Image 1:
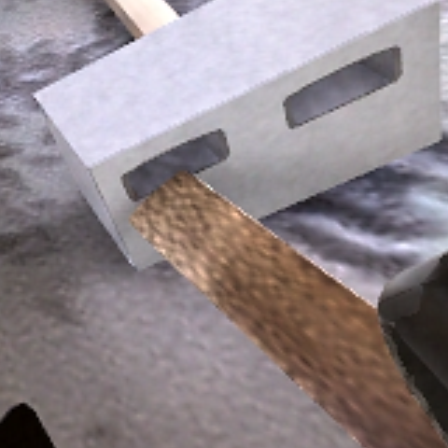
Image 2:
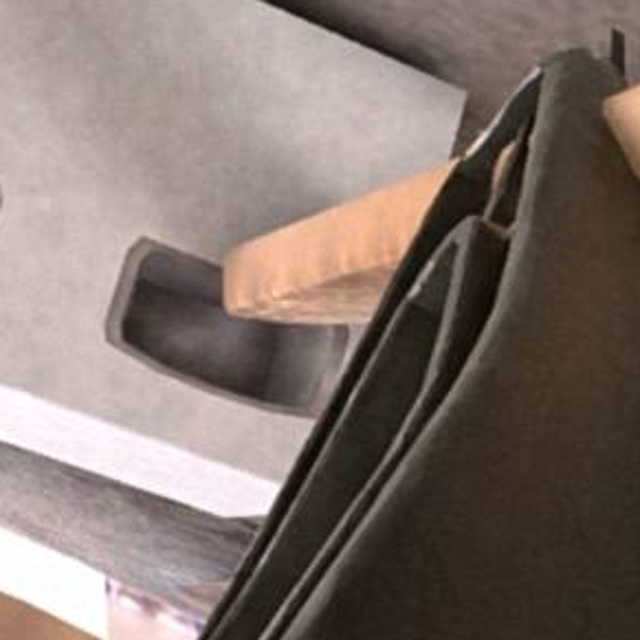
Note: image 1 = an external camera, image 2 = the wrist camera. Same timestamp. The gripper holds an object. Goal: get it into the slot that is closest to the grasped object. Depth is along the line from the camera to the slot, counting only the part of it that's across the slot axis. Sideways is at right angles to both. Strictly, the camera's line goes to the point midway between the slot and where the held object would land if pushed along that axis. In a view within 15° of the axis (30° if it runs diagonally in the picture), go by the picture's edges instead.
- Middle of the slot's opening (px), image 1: x=174, y=165
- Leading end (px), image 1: x=160, y=199
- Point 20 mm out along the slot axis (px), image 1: x=242, y=237
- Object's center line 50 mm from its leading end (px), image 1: x=413, y=411
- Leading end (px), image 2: x=311, y=287
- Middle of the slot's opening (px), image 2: x=228, y=334
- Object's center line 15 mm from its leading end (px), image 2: x=367, y=271
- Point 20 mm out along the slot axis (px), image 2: x=334, y=312
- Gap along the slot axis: 2 mm
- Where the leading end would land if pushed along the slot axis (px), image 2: x=303, y=289
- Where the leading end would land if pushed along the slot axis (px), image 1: x=156, y=194
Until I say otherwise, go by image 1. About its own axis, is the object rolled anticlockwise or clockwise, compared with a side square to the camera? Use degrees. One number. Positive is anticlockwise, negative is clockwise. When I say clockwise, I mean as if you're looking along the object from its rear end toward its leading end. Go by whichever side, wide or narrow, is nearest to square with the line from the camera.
0
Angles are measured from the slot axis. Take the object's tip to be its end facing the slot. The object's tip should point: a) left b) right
b
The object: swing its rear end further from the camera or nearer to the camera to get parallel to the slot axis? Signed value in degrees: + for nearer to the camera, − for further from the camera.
-2
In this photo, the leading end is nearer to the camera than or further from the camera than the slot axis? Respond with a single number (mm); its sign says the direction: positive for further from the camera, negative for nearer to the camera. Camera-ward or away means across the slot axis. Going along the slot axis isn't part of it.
4
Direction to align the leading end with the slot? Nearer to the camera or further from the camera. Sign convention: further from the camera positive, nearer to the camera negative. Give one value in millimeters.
-4
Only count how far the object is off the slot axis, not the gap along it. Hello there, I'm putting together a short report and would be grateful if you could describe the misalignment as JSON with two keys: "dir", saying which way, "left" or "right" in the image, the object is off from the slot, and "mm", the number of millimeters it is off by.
{"dir": "left", "mm": 6}
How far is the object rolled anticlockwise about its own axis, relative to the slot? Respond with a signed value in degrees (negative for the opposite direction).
18
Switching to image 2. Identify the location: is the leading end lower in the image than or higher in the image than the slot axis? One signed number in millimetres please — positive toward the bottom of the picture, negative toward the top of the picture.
-2
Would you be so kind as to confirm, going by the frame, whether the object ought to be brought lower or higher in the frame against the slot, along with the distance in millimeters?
Lower, 2 mm
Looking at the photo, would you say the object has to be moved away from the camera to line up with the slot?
No
